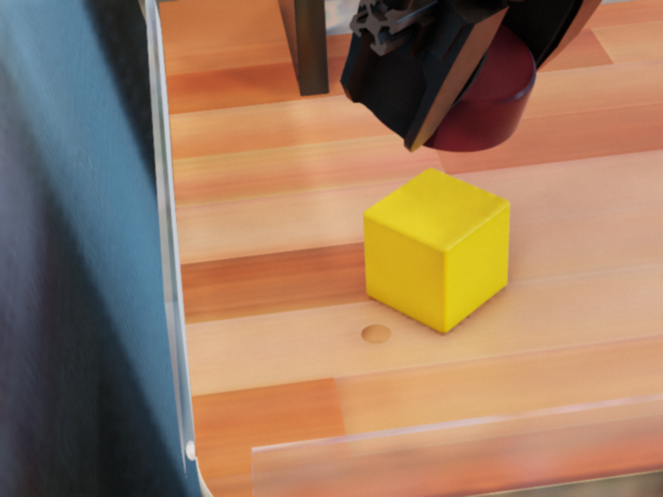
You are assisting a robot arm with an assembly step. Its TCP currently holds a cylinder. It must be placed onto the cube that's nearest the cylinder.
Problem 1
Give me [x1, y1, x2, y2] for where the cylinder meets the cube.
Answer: [290, 0, 580, 290]
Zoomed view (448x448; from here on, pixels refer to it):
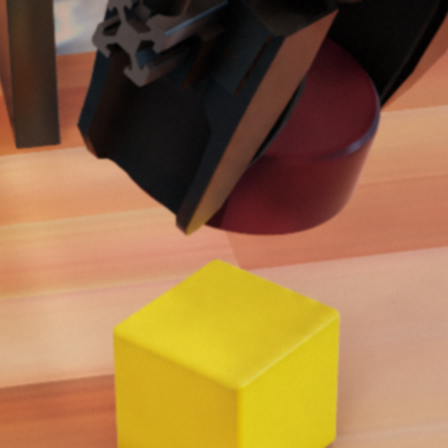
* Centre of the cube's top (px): (225, 317)
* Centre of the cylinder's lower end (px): (231, 156)
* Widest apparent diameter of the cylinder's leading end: 252 px
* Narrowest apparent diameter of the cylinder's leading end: 150 px
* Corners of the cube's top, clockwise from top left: (109, 325), (215, 255), (342, 309), (237, 386)
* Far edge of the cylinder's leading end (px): (235, 83)
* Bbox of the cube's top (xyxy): [109, 255, 342, 386]
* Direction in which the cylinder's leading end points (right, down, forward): [-0.19, 0.70, 0.69]
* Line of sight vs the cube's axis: 56°
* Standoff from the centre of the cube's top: 33.5 mm
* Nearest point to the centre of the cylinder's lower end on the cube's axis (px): (225, 151)
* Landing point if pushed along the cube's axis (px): (231, 323)

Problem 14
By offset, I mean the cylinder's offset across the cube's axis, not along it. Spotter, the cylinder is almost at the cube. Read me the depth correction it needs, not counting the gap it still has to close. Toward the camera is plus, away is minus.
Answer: -1.8 mm

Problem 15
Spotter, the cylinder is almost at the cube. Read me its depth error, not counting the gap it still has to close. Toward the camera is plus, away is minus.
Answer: +1.8 mm

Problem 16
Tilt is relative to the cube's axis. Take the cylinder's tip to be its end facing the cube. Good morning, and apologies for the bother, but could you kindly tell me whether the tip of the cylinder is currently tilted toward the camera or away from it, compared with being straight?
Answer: Away

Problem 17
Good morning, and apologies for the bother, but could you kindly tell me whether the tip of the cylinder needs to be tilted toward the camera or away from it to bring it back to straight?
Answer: Toward

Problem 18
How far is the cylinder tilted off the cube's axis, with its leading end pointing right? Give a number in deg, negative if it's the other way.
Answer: -14

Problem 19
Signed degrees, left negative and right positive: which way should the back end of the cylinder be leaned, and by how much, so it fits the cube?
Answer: -14°
